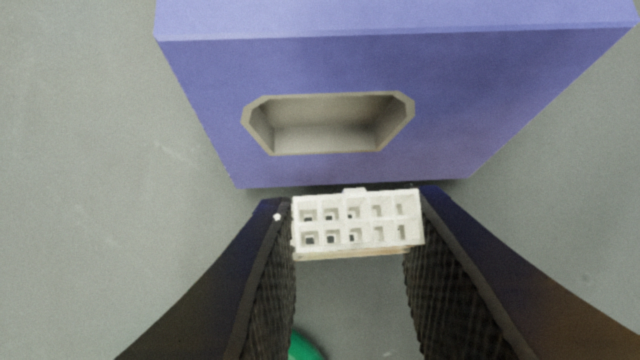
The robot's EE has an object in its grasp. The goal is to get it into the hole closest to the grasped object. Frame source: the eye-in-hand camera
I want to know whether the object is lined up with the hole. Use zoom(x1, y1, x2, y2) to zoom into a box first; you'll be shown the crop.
zoom(230, 0, 550, 320)
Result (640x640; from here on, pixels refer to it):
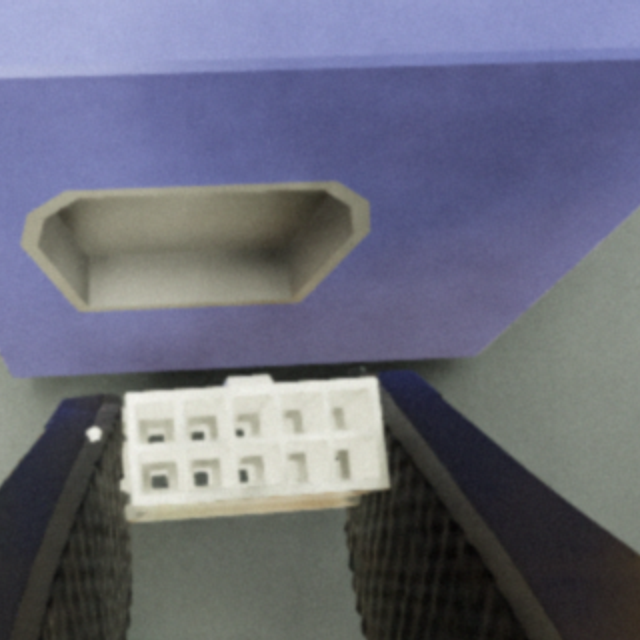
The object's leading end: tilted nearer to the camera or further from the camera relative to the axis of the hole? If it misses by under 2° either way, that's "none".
nearer
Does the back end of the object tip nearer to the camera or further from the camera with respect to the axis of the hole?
further
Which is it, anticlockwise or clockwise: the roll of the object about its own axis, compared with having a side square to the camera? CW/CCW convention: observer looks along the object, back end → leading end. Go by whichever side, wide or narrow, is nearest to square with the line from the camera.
clockwise
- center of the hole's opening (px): (195, 255)
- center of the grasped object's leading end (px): (236, 394)
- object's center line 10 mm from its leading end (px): (245, 494)
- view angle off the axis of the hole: 63°
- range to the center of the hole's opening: 8.8 cm
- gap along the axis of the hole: 16 mm
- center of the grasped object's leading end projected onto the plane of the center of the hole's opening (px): (224, 253)
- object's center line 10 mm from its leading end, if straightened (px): (245, 492)
